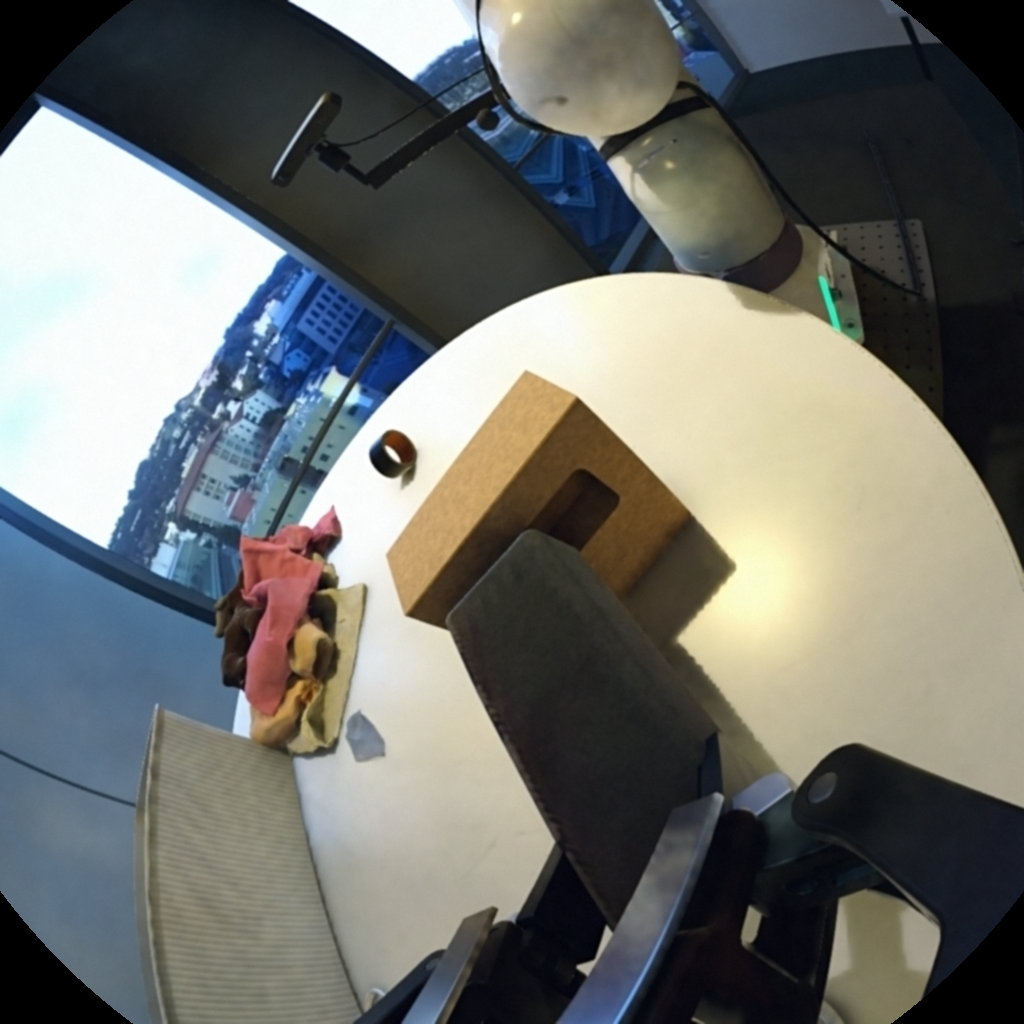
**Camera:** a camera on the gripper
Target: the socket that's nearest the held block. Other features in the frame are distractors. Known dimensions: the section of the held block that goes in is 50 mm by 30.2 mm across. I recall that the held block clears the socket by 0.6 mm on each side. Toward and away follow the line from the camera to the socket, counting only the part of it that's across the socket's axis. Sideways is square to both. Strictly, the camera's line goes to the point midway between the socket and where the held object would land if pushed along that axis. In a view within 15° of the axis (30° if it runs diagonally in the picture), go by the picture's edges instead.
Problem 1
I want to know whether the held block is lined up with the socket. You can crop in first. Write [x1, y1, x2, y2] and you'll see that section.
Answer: [290, 370, 790, 870]
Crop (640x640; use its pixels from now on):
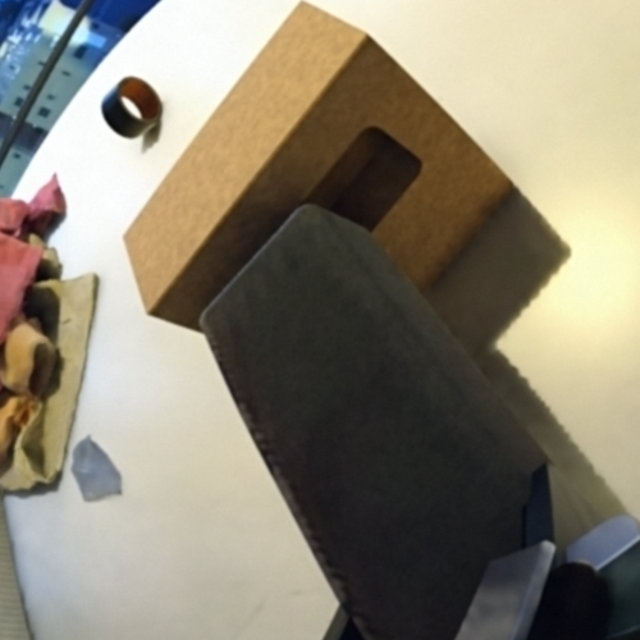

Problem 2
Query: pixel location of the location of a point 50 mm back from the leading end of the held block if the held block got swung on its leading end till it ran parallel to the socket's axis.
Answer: [364, 401]

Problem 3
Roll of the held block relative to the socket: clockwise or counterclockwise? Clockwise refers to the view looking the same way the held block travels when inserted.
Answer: counterclockwise

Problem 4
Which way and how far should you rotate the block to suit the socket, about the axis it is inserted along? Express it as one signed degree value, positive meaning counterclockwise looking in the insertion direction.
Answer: -2°

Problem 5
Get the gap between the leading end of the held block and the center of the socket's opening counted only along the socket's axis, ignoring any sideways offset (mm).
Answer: 10.2 mm

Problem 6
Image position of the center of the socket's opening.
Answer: [347, 207]

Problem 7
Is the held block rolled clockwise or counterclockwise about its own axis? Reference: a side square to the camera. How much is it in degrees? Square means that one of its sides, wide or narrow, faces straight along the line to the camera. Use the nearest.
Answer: counterclockwise, 27°

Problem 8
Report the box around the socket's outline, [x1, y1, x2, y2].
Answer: [261, 117, 427, 283]

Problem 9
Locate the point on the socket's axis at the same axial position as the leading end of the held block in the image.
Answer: [364, 225]

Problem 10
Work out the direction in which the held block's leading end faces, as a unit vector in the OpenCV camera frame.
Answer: [-0.42, -0.58, 0.70]

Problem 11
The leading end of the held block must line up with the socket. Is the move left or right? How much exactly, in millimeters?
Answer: right, 27.7 mm

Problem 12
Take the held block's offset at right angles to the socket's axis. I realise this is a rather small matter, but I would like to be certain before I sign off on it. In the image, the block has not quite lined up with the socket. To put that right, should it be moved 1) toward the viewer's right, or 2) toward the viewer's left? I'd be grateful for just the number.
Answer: 1

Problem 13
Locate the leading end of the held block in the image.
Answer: [278, 271]

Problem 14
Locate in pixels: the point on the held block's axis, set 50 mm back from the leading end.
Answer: [366, 413]

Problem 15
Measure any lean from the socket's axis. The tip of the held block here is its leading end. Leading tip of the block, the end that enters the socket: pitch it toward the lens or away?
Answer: Away

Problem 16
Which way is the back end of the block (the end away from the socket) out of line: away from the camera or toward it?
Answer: Away from the camera

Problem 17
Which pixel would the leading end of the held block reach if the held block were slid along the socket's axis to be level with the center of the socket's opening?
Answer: [265, 250]

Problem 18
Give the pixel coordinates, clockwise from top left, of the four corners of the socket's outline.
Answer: [370, 117], [427, 165], [327, 283], [261, 252]
